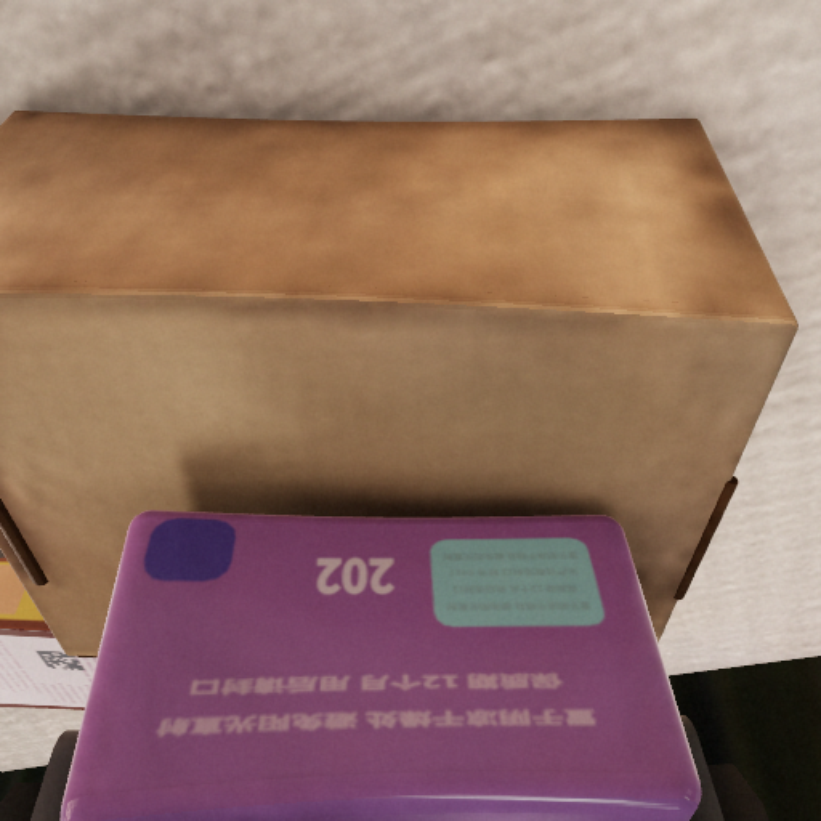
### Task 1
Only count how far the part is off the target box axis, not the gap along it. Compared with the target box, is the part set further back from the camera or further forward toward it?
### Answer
Further back
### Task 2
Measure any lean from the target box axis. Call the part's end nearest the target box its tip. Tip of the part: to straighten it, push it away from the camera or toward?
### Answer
Toward
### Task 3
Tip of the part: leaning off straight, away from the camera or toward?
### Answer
Away
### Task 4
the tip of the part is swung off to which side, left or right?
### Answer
left
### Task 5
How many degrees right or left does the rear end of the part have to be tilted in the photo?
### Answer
5° left.
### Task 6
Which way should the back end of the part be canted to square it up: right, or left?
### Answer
It should be canted left.
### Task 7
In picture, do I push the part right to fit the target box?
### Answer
No
